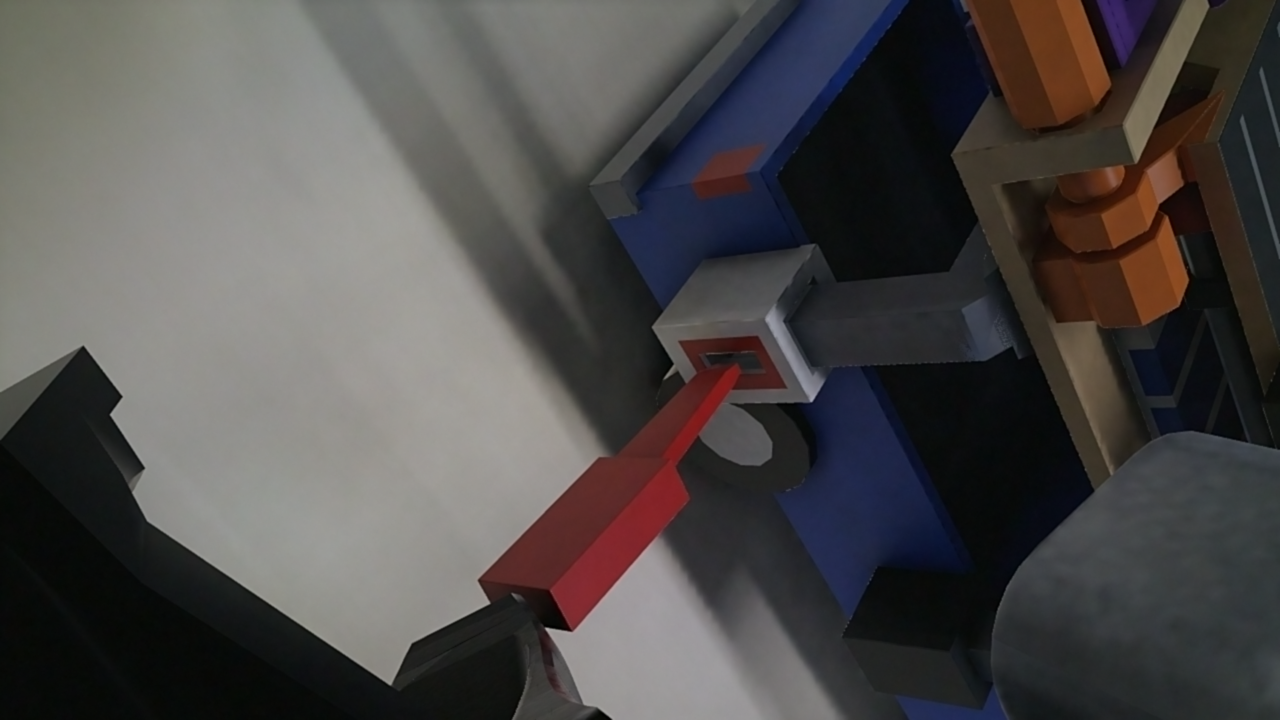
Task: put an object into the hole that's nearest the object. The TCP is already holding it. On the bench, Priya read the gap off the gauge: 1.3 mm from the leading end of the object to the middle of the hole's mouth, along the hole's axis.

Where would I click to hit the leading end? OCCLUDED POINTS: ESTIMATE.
(728, 366)
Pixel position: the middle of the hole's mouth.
(732, 364)
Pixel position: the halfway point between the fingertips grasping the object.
(490, 644)
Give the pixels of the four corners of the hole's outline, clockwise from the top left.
(701, 356), (753, 353), (763, 372), (712, 374)
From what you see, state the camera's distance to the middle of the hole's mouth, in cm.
24.3 cm
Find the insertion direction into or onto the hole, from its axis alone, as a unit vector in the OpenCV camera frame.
[0.51, -0.65, 0.57]
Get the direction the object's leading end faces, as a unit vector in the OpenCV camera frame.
[0.56, -0.54, 0.63]
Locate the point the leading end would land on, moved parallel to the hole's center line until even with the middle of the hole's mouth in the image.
(731, 362)
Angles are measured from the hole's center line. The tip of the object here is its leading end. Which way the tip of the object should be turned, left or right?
It should be turned to the left.
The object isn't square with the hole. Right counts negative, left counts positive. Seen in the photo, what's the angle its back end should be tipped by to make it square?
-5.9°
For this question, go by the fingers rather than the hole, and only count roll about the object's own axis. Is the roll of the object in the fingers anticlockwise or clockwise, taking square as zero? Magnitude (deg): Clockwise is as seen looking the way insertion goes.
clockwise, 3.0°
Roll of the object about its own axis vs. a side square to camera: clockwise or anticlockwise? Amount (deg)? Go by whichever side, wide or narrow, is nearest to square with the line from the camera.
clockwise, 32.6°
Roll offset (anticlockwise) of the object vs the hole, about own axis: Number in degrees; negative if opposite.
0.1
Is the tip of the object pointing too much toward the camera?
No
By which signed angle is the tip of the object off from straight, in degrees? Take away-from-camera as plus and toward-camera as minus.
+4.9°
